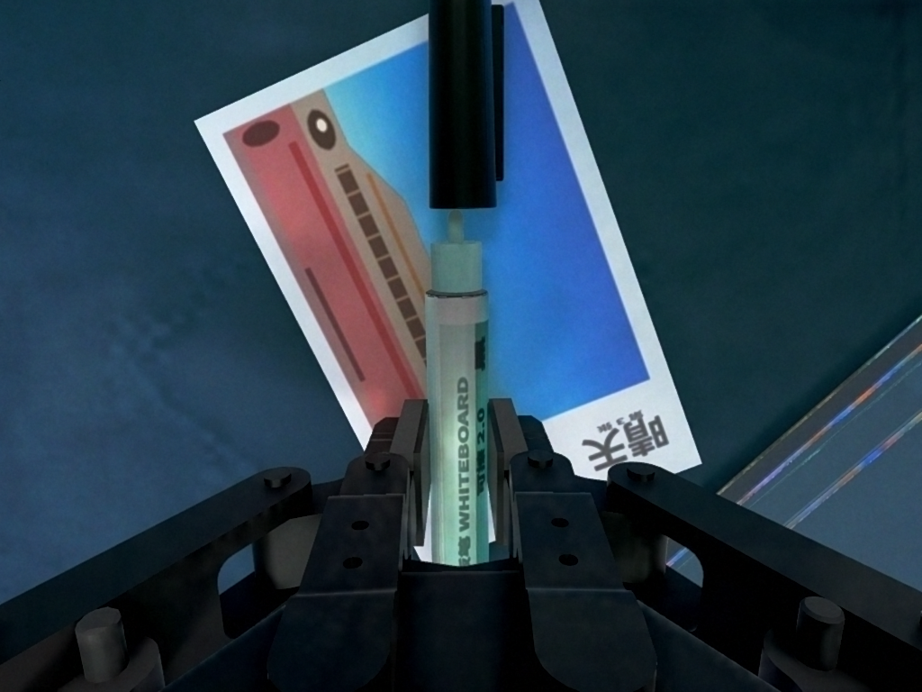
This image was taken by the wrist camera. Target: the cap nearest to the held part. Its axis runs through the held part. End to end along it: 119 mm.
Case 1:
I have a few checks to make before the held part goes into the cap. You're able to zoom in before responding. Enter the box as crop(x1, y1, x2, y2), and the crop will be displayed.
crop(370, 190, 570, 390)
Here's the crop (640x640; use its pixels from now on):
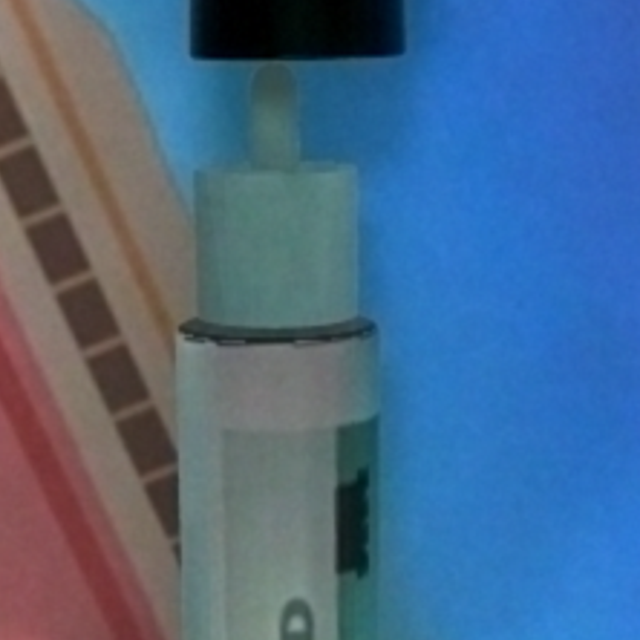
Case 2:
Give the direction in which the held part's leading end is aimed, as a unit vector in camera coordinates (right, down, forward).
[-0.01, -0.97, -0.25]
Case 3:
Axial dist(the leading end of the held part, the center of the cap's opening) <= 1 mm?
yes
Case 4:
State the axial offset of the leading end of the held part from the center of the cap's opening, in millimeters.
0 mm
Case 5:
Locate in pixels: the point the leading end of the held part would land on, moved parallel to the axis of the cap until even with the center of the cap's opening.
x=273, y=57
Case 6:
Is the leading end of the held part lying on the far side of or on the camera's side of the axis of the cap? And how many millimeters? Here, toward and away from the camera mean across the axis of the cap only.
Hard to tell from this view: probably between 13 mm to the camera's side and 15 mm to the far side. I'd look again from closer, or from another side.
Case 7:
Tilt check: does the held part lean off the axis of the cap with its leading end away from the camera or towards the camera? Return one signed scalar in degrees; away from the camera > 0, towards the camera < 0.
1
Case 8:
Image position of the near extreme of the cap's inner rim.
x=298, y=60
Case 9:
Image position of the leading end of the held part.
x=274, y=62
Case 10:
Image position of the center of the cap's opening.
x=297, y=57
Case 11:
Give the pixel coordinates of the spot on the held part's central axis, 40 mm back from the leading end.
x=280, y=572
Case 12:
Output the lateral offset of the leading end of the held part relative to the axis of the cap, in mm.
2 mm
